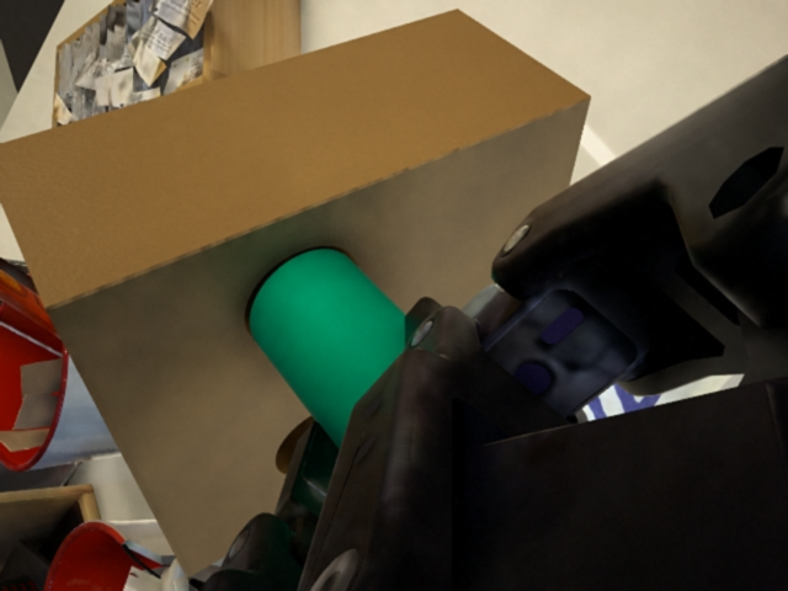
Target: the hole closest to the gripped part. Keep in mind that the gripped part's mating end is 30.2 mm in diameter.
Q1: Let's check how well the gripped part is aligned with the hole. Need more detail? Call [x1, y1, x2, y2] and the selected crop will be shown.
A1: [140, 180, 410, 450]
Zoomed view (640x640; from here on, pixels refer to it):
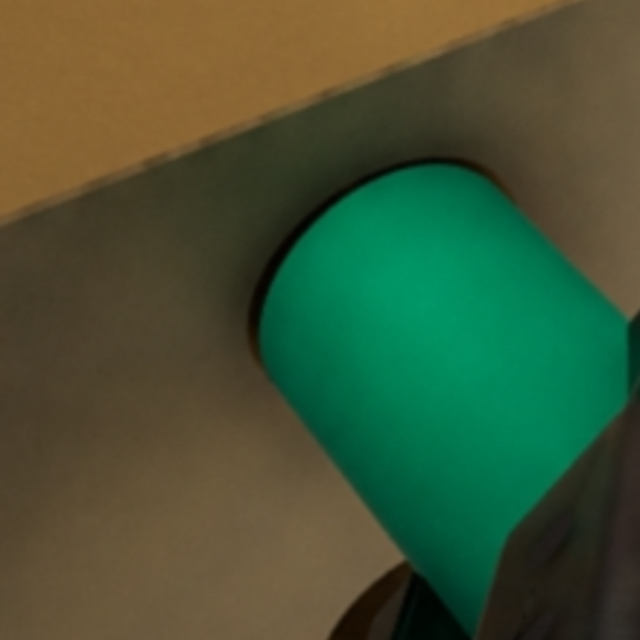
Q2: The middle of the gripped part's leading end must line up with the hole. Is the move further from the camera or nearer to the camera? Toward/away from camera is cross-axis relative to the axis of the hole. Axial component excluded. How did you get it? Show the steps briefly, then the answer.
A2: Leading end at [389, 288], hole at [389, 282]
Gap along the axis ≈ 2.4 mm
Pushed straight in, it lands at [377, 274]
Its miss has a component of 13.4 px nearer to the camera
Scale that way ≈ 6.17 px/mm
Offset = 13.4 / 6.17 = 2.2 mm
Final answer: Further
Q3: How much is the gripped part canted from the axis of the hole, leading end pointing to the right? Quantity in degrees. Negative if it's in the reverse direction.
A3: -4
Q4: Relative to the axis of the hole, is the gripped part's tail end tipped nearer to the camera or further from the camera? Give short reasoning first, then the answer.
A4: Leading end at [389, 288]
20 mm back along its center line: [498, 409]
If it were straight, that would be at [488, 421]
The difference has a component of 3.4 px nearer to the camera
At about 5.8 px/mm, that's 3.4 / 5.8 = 0.6 mm
Its tail end leans asin(0.6 / 20) = 2° that way, so its leading end points further from the camera
Final answer: Nearer
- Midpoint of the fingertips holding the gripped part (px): [607, 526]
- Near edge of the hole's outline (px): [326, 198]
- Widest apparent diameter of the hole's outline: 308 px
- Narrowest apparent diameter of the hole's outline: 193 px
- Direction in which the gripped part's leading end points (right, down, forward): [-0.59, -0.56, 0.58]
